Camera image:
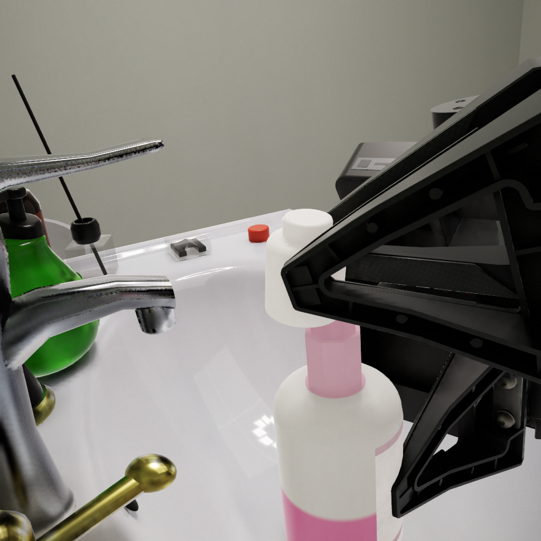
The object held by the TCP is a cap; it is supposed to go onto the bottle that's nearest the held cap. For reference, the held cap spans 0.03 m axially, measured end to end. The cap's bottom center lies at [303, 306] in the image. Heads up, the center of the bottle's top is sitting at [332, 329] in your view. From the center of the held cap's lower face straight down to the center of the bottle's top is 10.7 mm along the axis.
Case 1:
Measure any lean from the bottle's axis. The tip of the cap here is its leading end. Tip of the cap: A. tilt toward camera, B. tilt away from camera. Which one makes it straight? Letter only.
A
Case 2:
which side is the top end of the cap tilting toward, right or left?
right
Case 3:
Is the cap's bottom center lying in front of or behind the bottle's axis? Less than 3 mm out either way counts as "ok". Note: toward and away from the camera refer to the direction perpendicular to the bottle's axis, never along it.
in front
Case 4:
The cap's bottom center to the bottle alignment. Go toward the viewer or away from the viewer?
away
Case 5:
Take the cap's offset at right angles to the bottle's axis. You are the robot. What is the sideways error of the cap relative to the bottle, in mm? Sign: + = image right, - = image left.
-8.7 mm
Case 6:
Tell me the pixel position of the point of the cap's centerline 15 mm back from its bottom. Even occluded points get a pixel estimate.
[305, 262]
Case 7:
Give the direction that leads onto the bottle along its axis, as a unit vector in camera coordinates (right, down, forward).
[0.09, 0.92, 0.39]
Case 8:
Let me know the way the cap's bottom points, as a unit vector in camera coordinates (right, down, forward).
[-0.02, 0.89, 0.46]
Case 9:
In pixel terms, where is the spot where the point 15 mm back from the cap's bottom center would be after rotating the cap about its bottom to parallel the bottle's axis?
[300, 261]
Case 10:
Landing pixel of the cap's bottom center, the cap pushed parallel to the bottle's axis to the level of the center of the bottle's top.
[305, 337]
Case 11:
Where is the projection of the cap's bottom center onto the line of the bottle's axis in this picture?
[331, 298]
